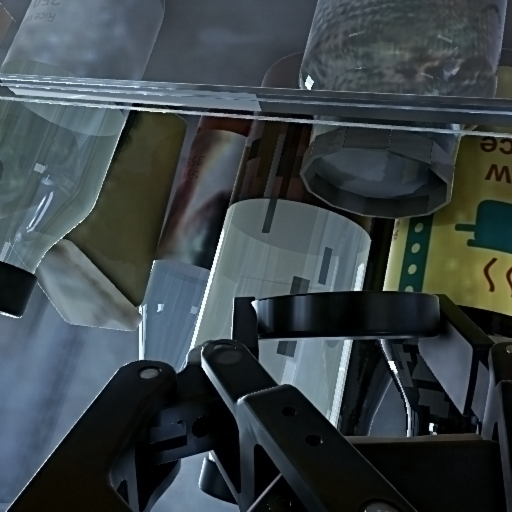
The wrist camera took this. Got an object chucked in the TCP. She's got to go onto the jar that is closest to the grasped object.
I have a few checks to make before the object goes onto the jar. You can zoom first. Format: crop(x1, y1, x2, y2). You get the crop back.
crop(212, 110, 512, 410)
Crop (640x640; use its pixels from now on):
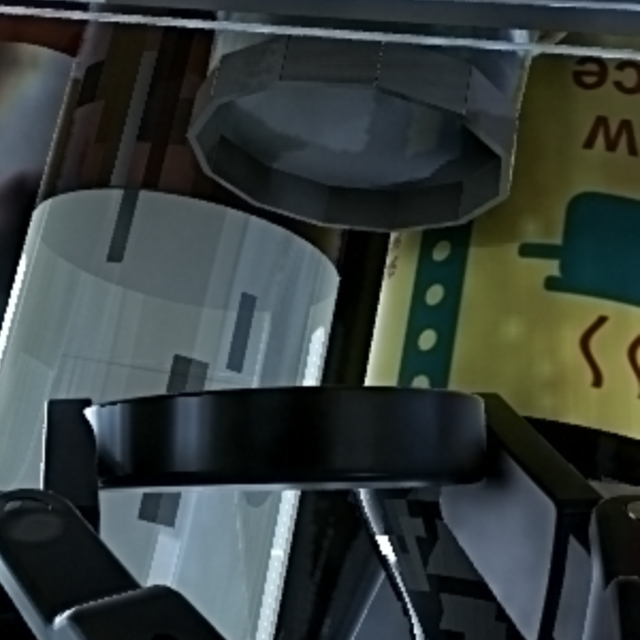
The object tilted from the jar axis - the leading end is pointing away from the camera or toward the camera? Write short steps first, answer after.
If it were straight, the object would be seen about 77° from end-on
It's seen about 85° from end-on
Its back end leans 85 - 77 = 8° away from the camera, so its leading end points toward the camera
Answer: Toward
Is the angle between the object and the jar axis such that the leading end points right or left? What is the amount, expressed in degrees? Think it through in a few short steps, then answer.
Leading end at (276, 407)
10 mm back along its center line: (279, 474)
If it were straight, that would be at (262, 471)
The difference has a component of 16.9 px right
At about 6.85 px/mm, that's 16.9 / 6.85 = 2.5 mm
Its back end leans asin(2.5 / 10) = 14° that way, so its leading end points left
Answer: Left, 14°
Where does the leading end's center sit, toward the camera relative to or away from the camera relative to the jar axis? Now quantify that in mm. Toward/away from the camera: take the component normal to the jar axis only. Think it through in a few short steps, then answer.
Leading end at (276, 407), jar at (343, 166)
Gap along the axis ≈ 42.5 mm
Pushed straight on, it lands at (329, 156)
Its miss has a component of 7.4 px toward the camera
Scale that way ≈ 2.79 px/mm
Offset = 7.4 / 2.79 = 2.7 mm
Answer: Toward, 2.7 mm
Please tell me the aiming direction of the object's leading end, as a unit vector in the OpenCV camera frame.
[-0.02, -0.98, 0.18]
